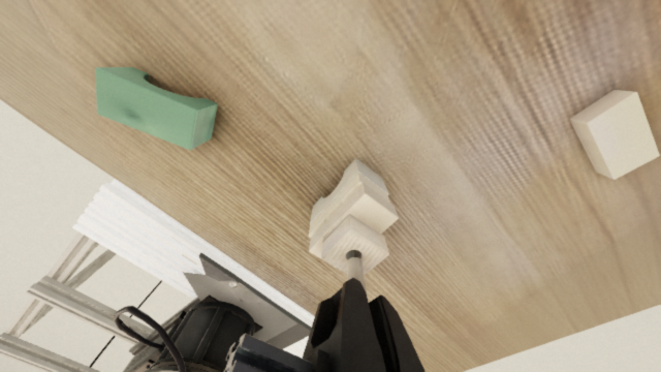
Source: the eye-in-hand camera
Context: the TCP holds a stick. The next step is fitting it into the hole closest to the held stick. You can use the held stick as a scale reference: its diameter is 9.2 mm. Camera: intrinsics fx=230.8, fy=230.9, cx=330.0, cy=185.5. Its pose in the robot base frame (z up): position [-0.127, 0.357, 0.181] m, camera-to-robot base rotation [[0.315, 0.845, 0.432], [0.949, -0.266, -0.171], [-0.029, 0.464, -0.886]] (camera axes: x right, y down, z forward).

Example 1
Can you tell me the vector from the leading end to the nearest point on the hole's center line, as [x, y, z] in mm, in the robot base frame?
[-1.5, 0.4, 0.0]
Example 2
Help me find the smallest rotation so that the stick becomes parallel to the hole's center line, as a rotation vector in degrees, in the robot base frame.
[1, 1, 0]
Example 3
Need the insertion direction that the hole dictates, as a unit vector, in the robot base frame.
[0.00, 0.00, -1.00]
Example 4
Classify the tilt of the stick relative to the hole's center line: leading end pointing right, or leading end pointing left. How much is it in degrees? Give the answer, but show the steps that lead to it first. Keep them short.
Leading end at (354, 262)
10 mm back along its center line: (355, 276)
If it were straight, that would be at (355, 276)
The difference has a component of 0.3 px right
At about 1.81 px/mm, that's 0.3 / 1.81 = 0.2 mm
Its back end leans asin(0.2 / 10) = 1° that way, so its leading end points left
Answer: left, 1 degree
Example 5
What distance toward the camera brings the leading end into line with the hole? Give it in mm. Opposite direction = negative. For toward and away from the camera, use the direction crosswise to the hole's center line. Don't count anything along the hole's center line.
1.6
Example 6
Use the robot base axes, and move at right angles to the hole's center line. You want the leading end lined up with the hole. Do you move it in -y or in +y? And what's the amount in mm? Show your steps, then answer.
Move right ≈ 0.1 mm, along [0.21, 0.98, 0.00]
Move away from the camera ≈ -1.6 mm, along [0.98, -0.21, 0.00]
y: 0.1 × 0.98 + -1.6 × -0.21 = 0.4 mm
Answer: +y, 0.4 mm
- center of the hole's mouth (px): (354, 256)
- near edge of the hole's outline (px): (353, 250)
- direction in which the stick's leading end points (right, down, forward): [0.02, -0.45, 0.89]
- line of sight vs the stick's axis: 45 degrees
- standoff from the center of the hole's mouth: 3.4 mm
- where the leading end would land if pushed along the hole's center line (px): (354, 258)
